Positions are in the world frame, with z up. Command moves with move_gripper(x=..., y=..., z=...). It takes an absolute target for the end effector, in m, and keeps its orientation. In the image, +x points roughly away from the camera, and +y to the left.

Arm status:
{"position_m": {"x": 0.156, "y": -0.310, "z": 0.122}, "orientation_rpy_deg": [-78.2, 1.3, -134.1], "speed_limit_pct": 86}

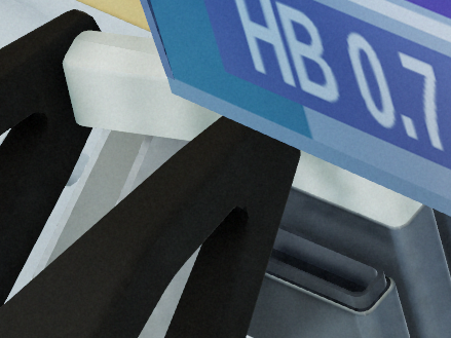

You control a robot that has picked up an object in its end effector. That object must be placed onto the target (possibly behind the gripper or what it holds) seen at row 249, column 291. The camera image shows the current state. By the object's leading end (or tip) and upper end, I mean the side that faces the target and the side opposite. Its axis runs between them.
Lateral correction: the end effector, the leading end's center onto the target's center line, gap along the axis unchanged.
move_gripper(x=0.146, y=-0.321, z=0.122)
